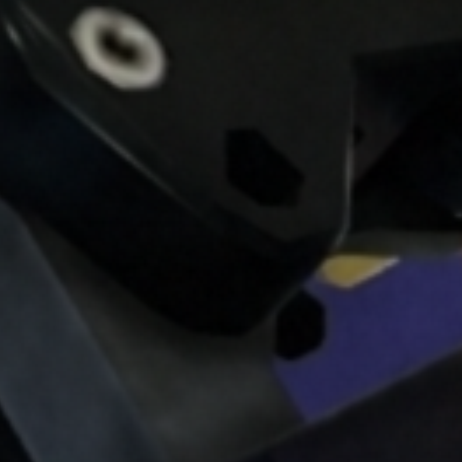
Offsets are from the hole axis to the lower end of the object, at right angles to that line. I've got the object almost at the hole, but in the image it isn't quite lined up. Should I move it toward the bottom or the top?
bottom
